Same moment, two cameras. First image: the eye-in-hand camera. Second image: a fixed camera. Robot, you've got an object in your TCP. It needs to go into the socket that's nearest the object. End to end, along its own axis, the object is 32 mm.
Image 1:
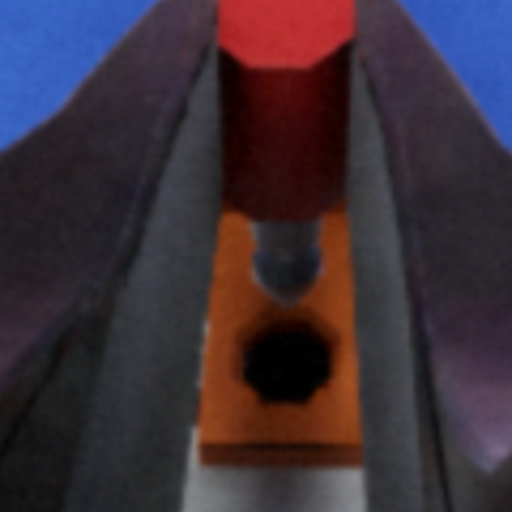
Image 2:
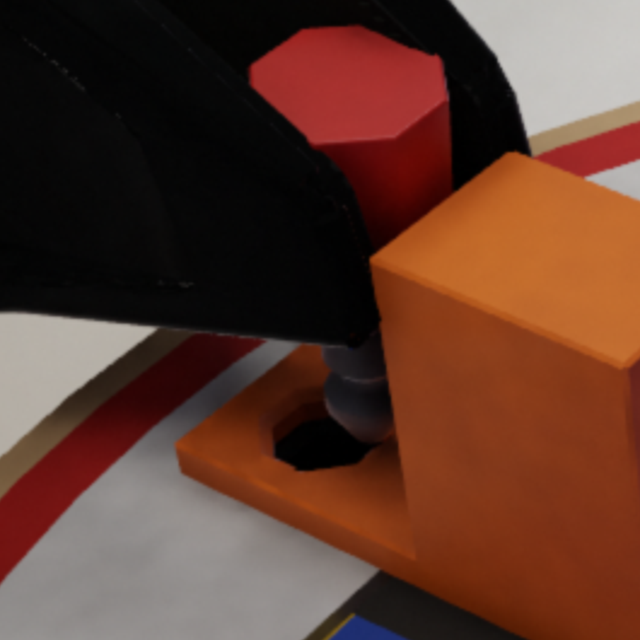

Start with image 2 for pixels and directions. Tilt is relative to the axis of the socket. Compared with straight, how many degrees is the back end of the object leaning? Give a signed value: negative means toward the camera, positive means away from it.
-4°

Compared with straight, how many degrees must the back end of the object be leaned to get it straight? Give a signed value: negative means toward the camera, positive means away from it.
+4°

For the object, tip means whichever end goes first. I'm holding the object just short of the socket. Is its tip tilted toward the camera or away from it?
Away from the camera.

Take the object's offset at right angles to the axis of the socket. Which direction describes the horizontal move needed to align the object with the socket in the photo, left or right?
Left

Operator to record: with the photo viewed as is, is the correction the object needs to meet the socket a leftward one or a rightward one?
Leftward

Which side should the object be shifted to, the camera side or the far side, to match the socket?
The far side, 3 mm.

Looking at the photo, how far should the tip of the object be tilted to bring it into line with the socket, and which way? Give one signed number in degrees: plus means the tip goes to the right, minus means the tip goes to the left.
4°
